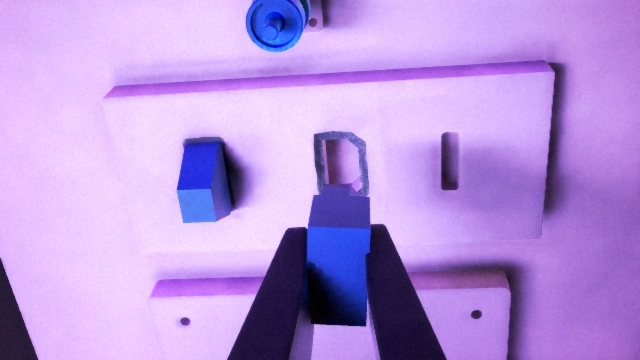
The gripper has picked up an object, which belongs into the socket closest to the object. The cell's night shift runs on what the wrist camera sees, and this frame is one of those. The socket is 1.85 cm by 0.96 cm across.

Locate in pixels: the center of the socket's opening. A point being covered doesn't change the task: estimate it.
(342, 170)

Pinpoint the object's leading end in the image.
(341, 221)

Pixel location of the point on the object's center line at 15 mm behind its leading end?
(339, 252)

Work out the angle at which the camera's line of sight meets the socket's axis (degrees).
27.1

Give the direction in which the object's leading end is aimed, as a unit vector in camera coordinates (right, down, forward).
[0.06, -0.36, 0.93]

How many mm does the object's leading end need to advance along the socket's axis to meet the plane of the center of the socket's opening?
34.3 mm

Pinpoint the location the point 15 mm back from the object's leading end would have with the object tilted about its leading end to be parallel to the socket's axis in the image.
(339, 259)

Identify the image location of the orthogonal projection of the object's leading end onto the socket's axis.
(336, 239)

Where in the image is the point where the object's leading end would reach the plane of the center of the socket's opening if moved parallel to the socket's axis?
(346, 154)

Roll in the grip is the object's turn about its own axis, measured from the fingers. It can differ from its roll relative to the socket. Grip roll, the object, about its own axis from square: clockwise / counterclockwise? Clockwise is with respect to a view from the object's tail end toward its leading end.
Clockwise

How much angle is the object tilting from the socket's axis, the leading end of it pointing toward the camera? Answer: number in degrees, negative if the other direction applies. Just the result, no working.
-6.8

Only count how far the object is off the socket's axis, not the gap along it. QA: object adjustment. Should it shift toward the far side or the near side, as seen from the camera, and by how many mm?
Far side, 4.9 mm

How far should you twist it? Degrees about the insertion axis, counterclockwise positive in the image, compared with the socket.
+5.3
